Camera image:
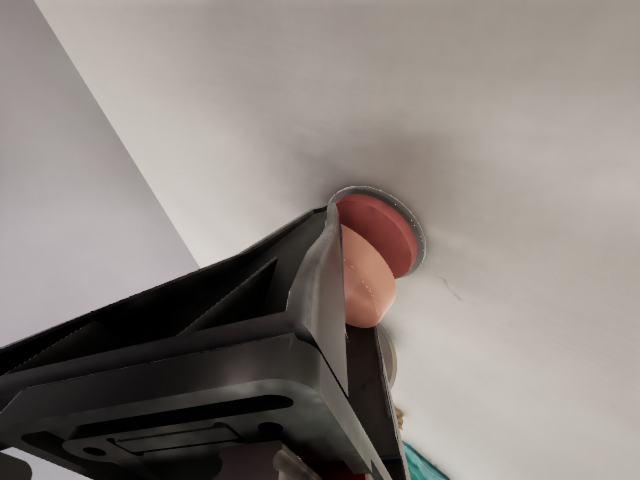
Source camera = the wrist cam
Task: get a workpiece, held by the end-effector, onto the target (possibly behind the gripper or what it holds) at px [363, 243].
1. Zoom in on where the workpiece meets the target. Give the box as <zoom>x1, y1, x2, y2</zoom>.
<zoom>250, 140, 450, 340</zoom>
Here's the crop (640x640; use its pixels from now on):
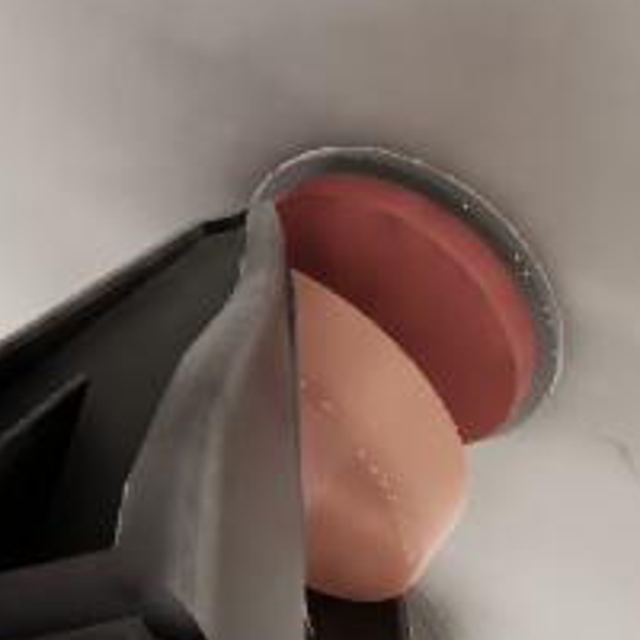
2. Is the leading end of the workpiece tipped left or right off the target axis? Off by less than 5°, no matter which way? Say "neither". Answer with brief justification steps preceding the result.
Leading end at (299, 405)
10 mm back along its center line: (259, 449)
If it were straight, that would be at (260, 450)
The difference has a component of 0.8 px left
At about 6.93 px/mm, that's 0.8 / 6.93 = 0.1 mm
Its tail end leans asin(0.1 / 10) = 1° that way, so its leading end points right
So: neither
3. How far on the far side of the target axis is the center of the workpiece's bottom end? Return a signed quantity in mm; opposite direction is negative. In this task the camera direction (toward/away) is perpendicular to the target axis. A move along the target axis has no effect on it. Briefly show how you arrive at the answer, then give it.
Leading end at (299, 405), target at (364, 331)
Gap along the axis ≈ 13.2 mm
Pushed straight on, it lands at (345, 351)
Its miss has a component of 27.1 px away from the camera
Scale that way ≈ 3.79 px/mm
Offset = 27.1 / 3.79 = 7.2 mm
So: 7.2
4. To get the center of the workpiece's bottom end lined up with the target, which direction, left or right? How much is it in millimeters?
0.1 mm right
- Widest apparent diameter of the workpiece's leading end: 377 px
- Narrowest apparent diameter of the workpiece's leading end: 189 px
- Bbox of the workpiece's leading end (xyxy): [160, 252, 469, 539]
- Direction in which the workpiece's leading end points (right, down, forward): [0.62, -0.60, 0.51]
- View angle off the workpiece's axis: 60°
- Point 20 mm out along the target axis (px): (289, 417)
